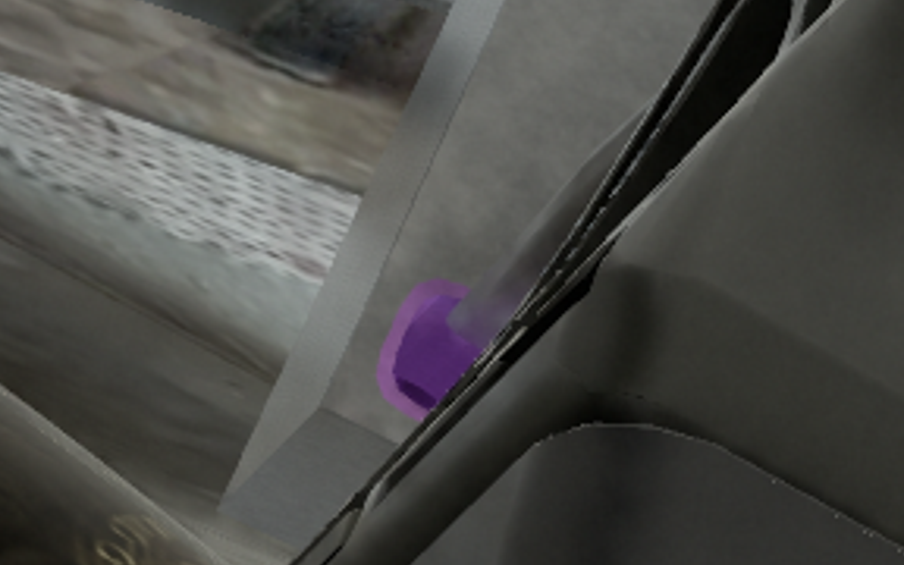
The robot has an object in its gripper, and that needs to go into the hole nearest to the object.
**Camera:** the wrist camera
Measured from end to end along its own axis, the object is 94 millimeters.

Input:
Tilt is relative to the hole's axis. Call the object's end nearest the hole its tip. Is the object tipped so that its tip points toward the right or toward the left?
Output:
Its tip points toward the left.
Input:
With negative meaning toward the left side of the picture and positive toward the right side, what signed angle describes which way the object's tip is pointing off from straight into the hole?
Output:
-8°
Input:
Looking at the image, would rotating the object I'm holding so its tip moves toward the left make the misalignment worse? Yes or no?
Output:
Yes
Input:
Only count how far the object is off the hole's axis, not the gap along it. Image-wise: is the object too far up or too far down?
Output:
Too far up
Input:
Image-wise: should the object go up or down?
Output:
Down
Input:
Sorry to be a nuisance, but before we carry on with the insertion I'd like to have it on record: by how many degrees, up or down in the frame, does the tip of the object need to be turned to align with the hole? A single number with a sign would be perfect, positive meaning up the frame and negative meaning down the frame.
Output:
+7°
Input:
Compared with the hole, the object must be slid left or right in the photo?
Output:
Left
